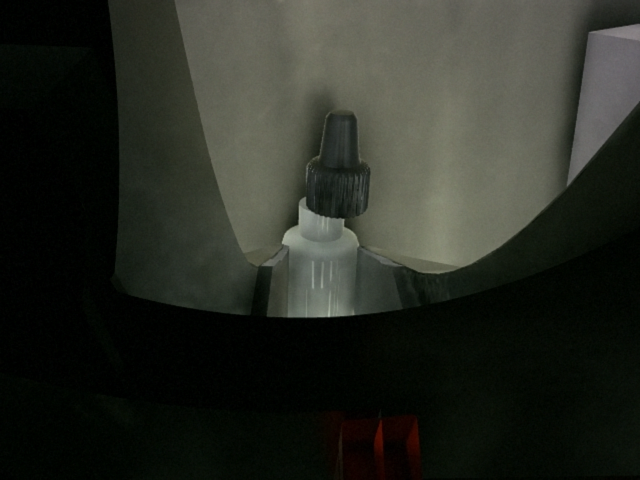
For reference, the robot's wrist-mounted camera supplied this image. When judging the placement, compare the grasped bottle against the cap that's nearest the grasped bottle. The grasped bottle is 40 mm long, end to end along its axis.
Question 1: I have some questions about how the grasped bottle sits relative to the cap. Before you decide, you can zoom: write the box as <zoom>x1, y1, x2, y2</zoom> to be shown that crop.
<zoom>220, 140, 400, 320</zoom>
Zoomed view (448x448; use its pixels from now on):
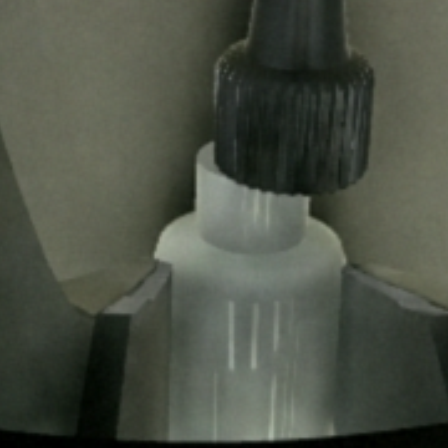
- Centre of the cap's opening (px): (290, 164)
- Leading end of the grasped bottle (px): (254, 158)
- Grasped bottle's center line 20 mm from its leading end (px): (247, 322)
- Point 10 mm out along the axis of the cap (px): (284, 249)
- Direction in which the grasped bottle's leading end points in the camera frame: [0.04, -0.88, -0.47]
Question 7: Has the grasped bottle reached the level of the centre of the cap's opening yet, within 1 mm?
Yes
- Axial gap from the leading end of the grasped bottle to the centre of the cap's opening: 0.3 mm
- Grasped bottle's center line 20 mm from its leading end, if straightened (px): (247, 319)
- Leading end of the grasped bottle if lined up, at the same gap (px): (290, 167)
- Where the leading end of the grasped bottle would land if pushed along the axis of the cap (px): (254, 155)
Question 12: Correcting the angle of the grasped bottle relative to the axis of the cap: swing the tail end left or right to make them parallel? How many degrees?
0°
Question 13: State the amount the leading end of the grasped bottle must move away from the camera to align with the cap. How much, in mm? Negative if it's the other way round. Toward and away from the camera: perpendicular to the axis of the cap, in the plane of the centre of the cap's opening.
-1.7
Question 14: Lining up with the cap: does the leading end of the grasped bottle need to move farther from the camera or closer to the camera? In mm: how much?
1.7 mm closer
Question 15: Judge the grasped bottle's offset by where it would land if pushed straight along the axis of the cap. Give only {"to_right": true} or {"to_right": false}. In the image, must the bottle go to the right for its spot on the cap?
{"to_right": true}
